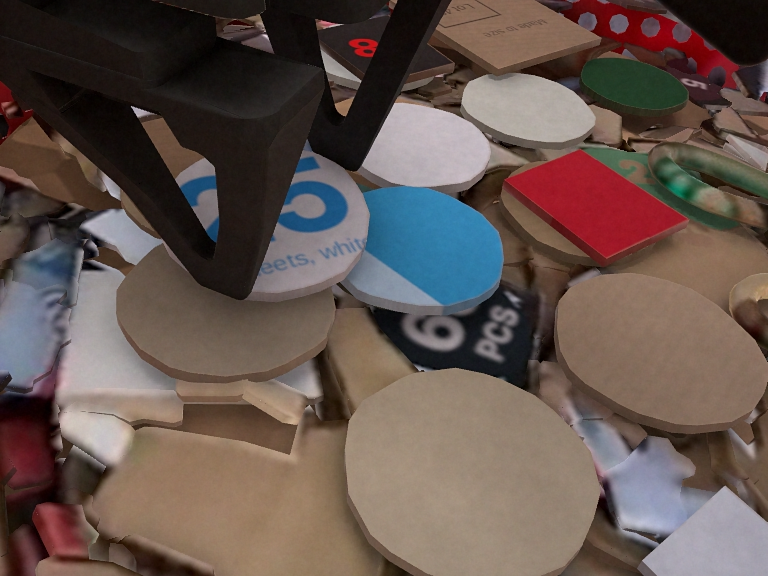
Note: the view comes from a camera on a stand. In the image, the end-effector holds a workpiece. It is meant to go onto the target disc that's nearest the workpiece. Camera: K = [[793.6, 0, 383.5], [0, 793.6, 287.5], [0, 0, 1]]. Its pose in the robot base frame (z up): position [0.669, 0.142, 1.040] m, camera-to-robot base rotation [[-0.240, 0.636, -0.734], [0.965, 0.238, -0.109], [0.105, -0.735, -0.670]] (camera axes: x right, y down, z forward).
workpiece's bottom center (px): [269, 220]
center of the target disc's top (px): [229, 294]
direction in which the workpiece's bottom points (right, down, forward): [-0.15, 0.64, 0.75]
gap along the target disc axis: 4.1 mm
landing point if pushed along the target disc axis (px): [268, 231]
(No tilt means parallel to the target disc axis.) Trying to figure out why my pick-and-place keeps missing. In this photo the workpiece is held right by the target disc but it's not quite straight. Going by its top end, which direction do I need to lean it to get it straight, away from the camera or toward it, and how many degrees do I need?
Away from the camera, 7°
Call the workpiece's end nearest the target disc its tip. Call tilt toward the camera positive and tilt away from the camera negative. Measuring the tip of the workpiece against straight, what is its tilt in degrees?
-7°
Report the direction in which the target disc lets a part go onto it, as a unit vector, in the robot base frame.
[0.00, 0.00, -1.00]
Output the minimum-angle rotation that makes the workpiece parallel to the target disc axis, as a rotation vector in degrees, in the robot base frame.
[4, -6, 0]
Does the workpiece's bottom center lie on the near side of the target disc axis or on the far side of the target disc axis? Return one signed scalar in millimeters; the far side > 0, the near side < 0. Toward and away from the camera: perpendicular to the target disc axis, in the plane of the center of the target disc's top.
25.8
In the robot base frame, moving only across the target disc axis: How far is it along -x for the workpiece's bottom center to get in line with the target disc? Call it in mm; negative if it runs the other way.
-27.9
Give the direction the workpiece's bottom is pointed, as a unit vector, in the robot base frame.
[-0.11, -0.07, -0.99]
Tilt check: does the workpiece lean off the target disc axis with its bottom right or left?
left
